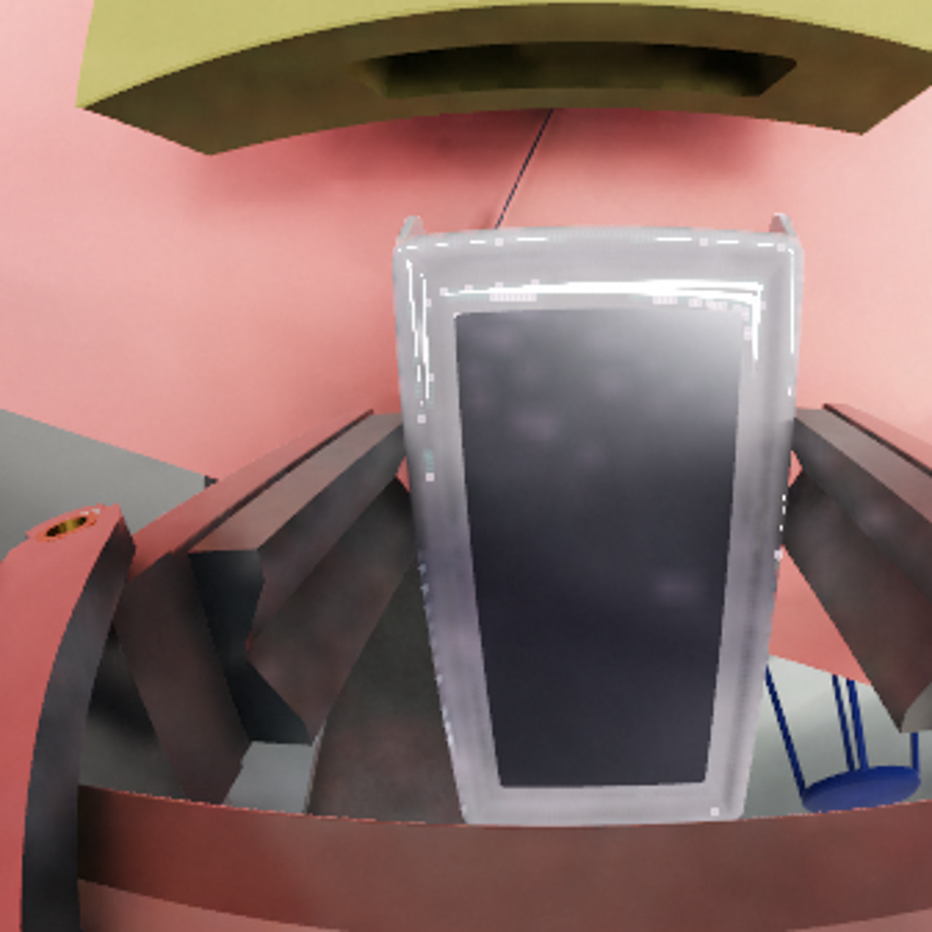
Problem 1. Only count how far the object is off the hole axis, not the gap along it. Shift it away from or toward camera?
Toward
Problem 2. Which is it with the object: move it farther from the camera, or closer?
Move it closer to the camera, 8.3 mm.
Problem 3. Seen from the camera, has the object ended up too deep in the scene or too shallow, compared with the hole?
Too deep
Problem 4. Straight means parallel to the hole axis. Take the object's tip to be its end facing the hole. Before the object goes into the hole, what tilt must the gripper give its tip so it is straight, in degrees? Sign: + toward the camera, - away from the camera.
-6°
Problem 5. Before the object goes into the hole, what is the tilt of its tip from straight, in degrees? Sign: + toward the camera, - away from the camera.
+6°
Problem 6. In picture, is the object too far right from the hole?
Yes
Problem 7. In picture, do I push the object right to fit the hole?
No
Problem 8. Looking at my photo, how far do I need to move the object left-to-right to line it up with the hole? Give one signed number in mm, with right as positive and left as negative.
-4.6 mm
